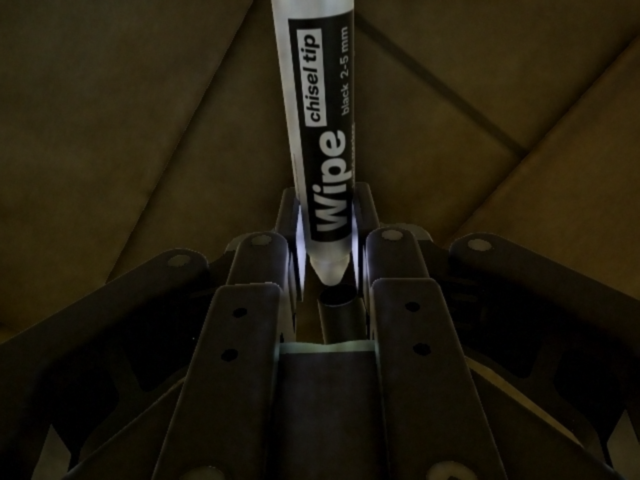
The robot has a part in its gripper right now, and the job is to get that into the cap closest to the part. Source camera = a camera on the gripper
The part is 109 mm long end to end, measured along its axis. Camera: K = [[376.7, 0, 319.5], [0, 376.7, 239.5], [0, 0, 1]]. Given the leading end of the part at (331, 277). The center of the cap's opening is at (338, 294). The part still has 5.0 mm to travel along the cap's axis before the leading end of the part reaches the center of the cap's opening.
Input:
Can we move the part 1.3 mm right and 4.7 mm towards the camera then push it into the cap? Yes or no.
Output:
No. Swing the part's back end 6.4 deg left and 18.6 deg away from the camera, pivoting on its leading end. Then make that move, and push it straight in.
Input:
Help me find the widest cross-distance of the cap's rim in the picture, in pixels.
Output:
39 px
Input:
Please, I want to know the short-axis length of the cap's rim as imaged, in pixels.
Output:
20 px
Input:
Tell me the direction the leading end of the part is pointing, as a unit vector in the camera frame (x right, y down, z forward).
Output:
[0.06, 0.75, 0.65]
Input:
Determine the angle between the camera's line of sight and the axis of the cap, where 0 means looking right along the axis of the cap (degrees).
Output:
59.0 deg
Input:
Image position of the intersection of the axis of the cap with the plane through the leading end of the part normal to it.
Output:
(335, 283)
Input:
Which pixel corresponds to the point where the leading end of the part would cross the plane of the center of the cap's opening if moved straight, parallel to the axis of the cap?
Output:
(333, 289)
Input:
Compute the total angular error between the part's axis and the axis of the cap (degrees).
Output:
19.7 deg
